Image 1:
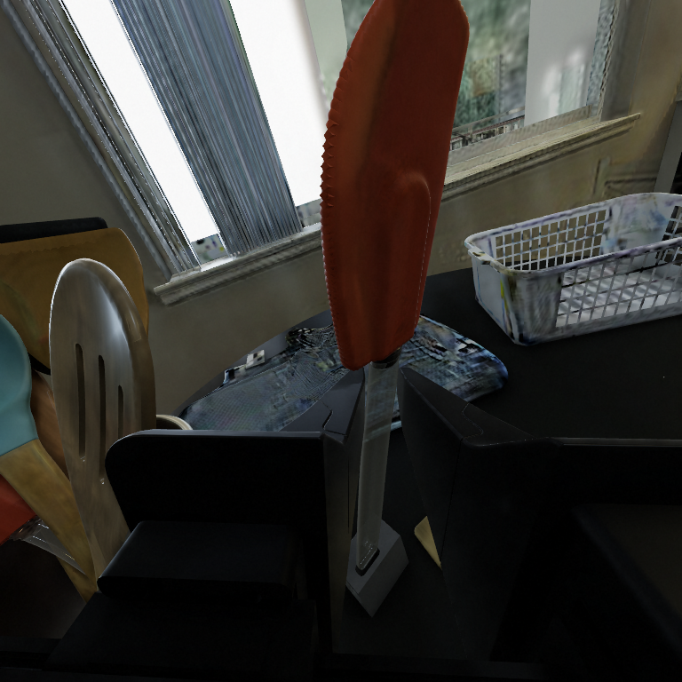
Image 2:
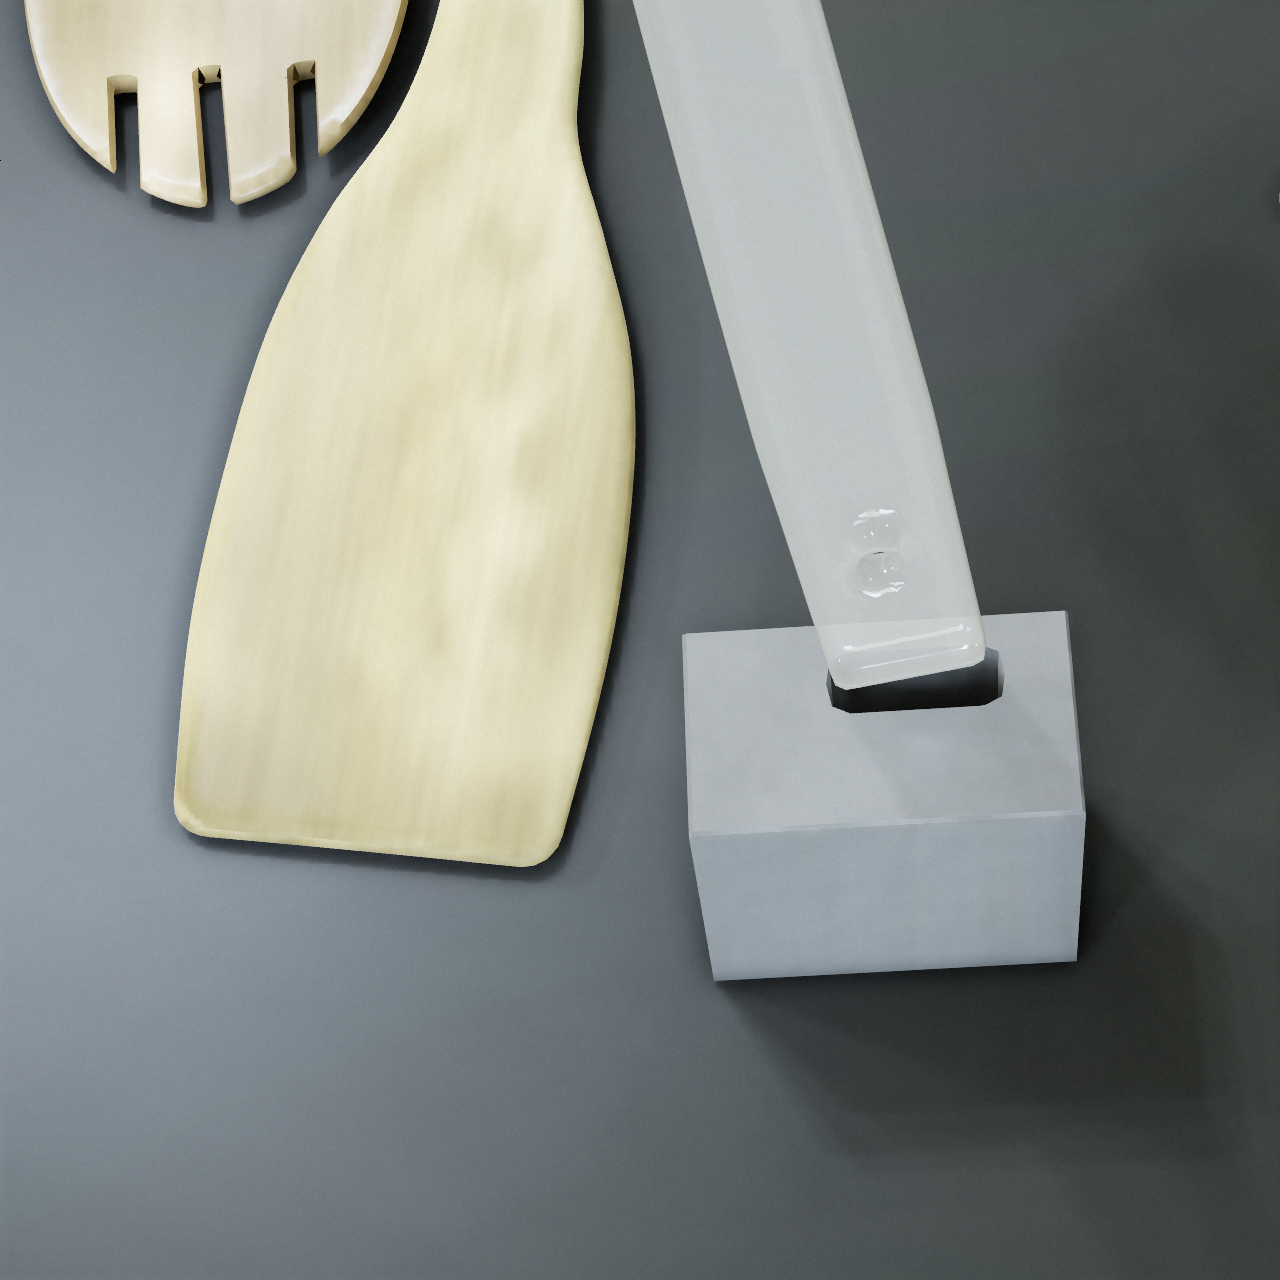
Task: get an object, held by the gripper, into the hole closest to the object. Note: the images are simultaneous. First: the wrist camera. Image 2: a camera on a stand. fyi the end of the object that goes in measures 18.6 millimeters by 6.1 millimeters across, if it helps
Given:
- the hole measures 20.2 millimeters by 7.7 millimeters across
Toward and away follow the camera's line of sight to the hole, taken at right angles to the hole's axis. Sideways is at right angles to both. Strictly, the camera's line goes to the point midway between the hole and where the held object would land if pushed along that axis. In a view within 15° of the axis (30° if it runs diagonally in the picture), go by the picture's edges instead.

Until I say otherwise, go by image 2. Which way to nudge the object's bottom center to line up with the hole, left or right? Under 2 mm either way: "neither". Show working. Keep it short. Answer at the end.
Bottom at (910, 664), hole at (915, 679)
Gap along the axis ≈ 3.5 mm
Pushed straight in, it lands at (911, 678)
Its miss has a component of 4.2 px left
Scale that way ≈ 8.88 px/mm
Offset = 4.2 / 8.88 = 0.5 mm
Answer: neither
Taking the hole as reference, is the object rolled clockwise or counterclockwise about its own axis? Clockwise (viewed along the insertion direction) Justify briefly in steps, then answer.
Across its bottom, its midline runs from (833, 679) to (988, 649)
Matched to the hole, that would run from (833, 675) to (988, 653)
So it's rolled about 4° counterclockwise
Answer: Counterclockwise
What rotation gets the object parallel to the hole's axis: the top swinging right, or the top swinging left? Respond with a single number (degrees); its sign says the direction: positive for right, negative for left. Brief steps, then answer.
Bottom at (910, 664)
50 mm back along its center line: (823, 368)
If it were straight, that would be at (902, 437)
The difference has a component of 76.4 px left
At about 9.96 px/mm, that's 76.4 / 9.96 = 7.7 mm
Its top leans asin(7.7 / 50) = 9° that way, so its bottom points right
Answer: 9
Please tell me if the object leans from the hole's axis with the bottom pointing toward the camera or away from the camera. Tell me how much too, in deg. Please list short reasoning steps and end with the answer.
If it were straight, the object would be seen about 27° from end-on
It's seen about 39° from end-on
Its top leans 39 - 27 = 12° away from the camera, so its bottom points toward the camera
Answer: Toward, 12°
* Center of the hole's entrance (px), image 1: (367, 560)
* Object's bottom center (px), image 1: (367, 557)
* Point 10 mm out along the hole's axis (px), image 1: (364, 553)
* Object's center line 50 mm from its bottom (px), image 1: (370, 521)
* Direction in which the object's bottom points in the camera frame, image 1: [0.02, 0.83, 0.56]
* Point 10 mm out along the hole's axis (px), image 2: (913, 638)
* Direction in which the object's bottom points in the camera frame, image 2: [0.23, 0.61, 0.76]
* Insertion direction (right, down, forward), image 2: [0.08, 0.46, 0.88]
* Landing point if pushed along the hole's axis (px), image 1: (368, 559)
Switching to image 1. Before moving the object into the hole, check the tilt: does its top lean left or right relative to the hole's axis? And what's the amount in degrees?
Right, 12°
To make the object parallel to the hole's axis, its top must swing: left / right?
Left
